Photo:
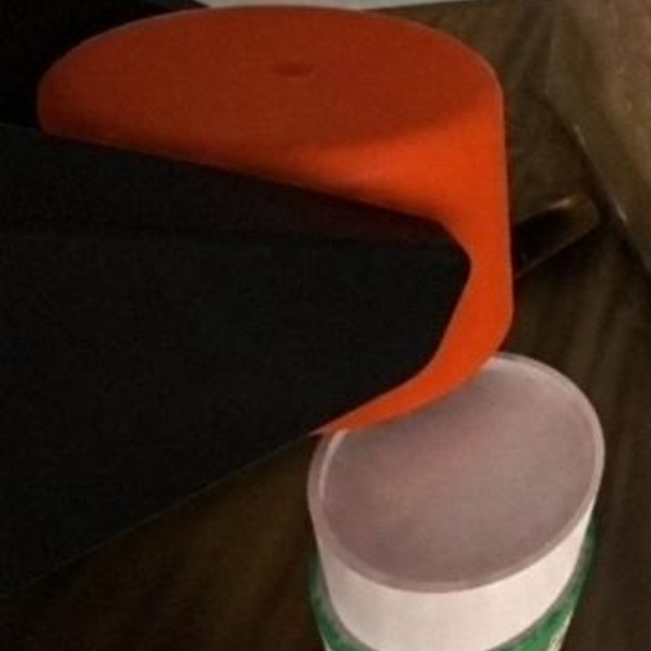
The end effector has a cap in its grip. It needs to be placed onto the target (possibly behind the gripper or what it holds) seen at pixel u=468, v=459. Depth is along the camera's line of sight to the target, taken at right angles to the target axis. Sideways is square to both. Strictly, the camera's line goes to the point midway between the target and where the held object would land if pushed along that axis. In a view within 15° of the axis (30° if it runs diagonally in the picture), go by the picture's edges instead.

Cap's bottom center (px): (342, 320)
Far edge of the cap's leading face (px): (347, 232)
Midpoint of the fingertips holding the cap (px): (363, 207)
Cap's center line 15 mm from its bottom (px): (314, 169)
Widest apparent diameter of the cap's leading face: 386 px
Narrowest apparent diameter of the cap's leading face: 197 px
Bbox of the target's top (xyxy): [307, 350, 604, 594]
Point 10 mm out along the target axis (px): (471, 404)
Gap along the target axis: 7 mm
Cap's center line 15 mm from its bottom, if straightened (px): (326, 203)
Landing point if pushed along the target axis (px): (348, 365)
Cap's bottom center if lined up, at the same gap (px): (470, 420)

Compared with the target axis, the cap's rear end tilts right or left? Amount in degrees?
3.0° left

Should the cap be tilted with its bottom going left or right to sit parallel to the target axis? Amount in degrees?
3.0° left

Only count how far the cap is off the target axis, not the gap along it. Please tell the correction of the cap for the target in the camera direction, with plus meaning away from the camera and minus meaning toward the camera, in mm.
-11 mm

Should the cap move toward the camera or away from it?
toward

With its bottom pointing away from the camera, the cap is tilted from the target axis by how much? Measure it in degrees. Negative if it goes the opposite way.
-15.2

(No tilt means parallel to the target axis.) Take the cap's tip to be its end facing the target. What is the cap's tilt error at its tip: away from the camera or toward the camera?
The tip is off by 15.2° toward the camera.
